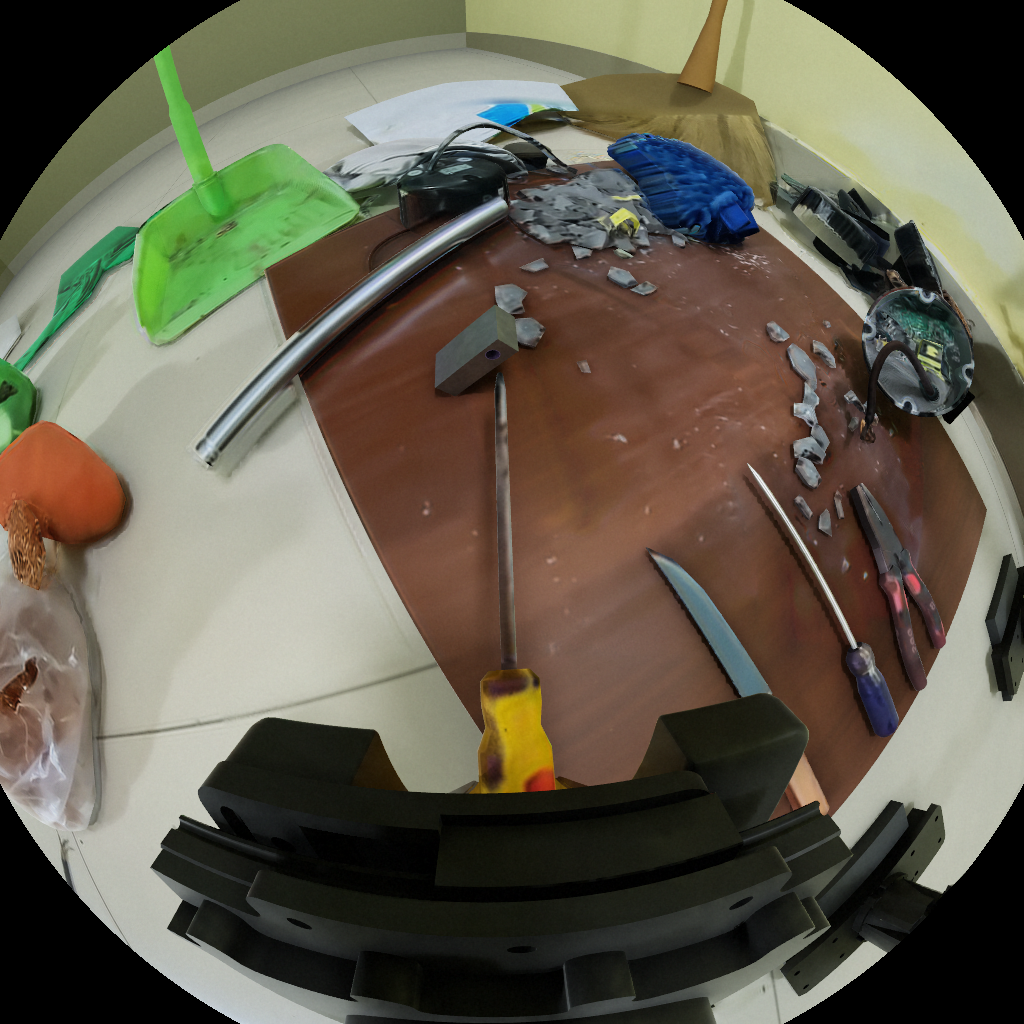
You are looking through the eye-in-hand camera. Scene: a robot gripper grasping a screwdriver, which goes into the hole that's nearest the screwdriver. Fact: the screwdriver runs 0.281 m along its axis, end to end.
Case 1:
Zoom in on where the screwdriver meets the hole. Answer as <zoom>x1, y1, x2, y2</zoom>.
<zoom>440, 330, 560, 450</zoom>
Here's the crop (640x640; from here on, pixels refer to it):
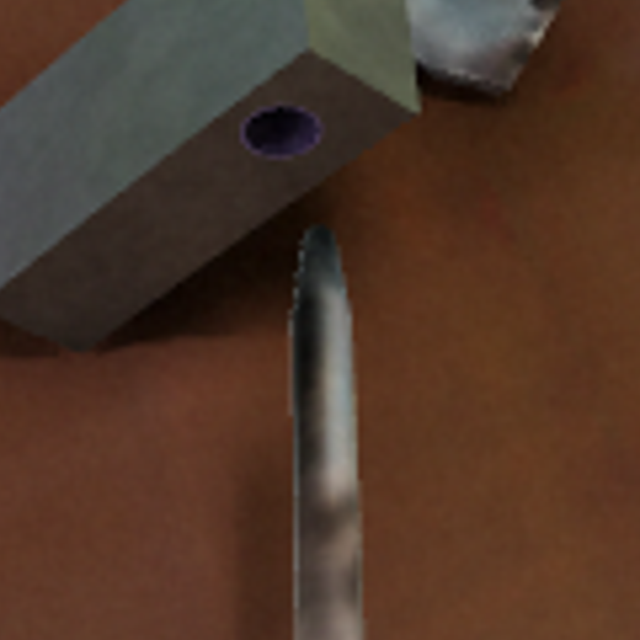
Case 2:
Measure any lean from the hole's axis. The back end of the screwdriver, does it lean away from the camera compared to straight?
No
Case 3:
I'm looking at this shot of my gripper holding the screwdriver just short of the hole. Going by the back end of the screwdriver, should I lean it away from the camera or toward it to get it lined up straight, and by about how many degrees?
Away from the camera, 5°
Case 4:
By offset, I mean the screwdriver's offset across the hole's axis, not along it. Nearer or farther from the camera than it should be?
nearer
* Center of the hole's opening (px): [281, 131]
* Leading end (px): [318, 235]
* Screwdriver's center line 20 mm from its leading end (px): [327, 382]
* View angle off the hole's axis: 49 deg
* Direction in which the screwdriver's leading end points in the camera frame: [-0.06, -0.91, 0.41]
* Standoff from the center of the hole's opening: 17 mm
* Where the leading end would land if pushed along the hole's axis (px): [309, 111]
